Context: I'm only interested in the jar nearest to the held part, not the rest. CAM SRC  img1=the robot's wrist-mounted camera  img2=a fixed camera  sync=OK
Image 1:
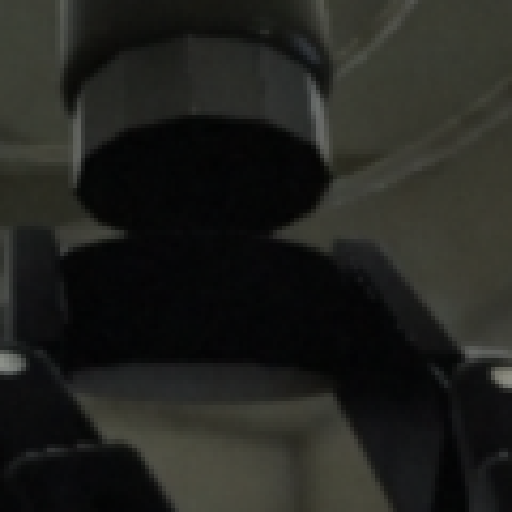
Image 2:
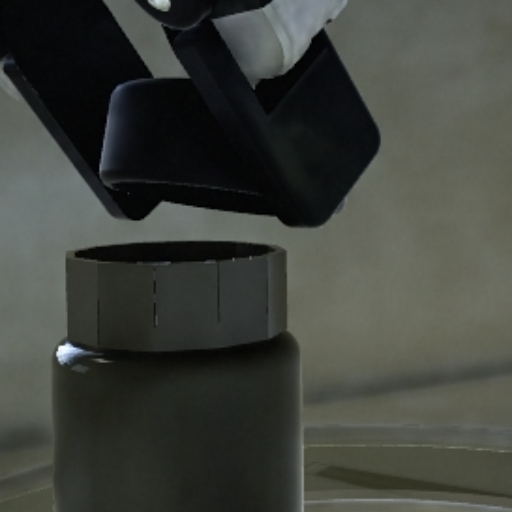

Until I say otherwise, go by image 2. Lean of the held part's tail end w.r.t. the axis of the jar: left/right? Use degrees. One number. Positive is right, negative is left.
+9
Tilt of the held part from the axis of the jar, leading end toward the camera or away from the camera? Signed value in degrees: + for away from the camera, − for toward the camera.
-9
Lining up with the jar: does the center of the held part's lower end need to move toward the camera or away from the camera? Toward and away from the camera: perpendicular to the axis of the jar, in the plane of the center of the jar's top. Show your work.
Image 2: leading end at (220, 201), jar at (174, 250)
Image 1: leading end at (191, 267), jar at (201, 186)
Let g be the gap along the axis, d the offset away from image 2's camera, and s the offset to the right in image 2
s ≈ 8.0 mm
In image 2 it looks 8.5 mm out along the axis: 0.99 g + 0.1 d = 8.5
In image 1 it looks -2.2 mm across the axis (right is positive): 0.64 d - 0.77 s = -2.2
Solving: g = 8.0 mm, d = 6.2 mm
Answer: Toward
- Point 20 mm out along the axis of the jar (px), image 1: (209, 315)
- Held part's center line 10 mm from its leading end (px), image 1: (193, 335)
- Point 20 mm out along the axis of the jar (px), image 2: (172, 132)
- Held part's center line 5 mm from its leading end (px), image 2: (224, 173)
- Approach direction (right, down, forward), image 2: [0.02, 1.00, 0.05]
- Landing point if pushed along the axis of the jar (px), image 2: (221, 246)
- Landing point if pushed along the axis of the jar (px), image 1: (188, 220)
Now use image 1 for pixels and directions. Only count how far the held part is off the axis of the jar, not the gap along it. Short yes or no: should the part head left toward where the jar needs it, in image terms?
No
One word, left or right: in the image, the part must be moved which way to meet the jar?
right
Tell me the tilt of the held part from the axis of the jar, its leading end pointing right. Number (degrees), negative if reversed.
+1
